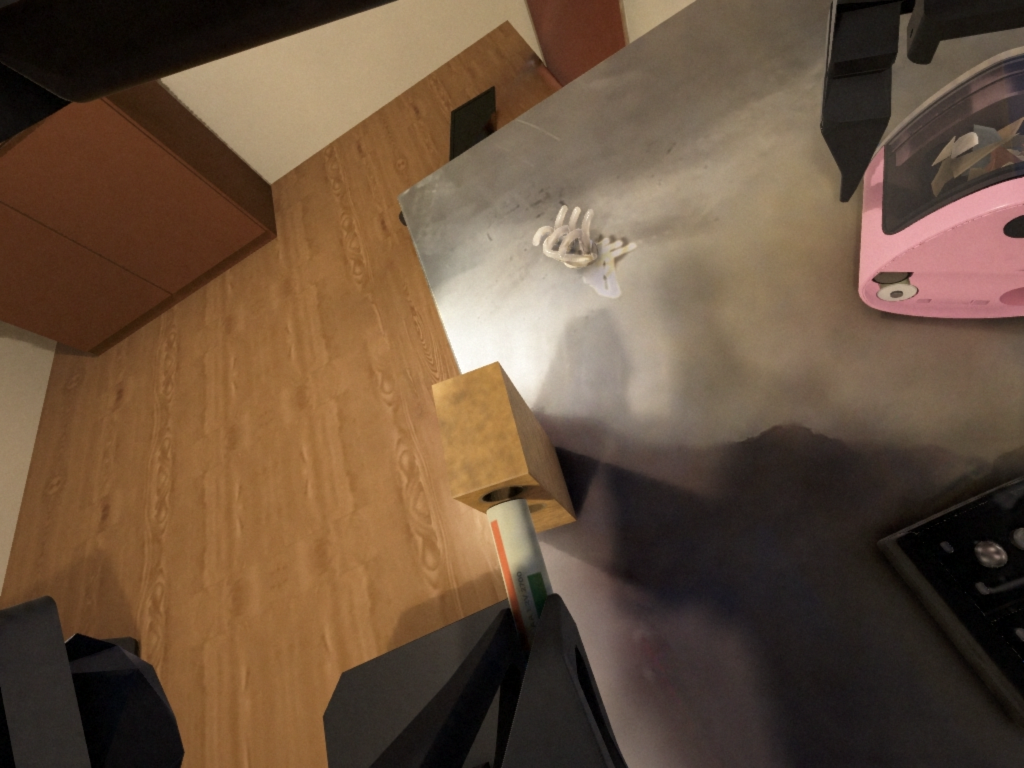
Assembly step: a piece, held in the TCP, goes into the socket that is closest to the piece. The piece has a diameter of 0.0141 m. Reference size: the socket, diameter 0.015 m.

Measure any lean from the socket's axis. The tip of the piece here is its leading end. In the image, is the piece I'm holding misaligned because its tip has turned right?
No

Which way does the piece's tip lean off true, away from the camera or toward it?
Toward

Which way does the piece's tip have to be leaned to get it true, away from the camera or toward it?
Away

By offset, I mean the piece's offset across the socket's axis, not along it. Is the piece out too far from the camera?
No

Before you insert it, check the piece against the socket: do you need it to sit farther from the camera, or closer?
Farther

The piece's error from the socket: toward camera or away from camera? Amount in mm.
Toward camera, 3.7 mm.
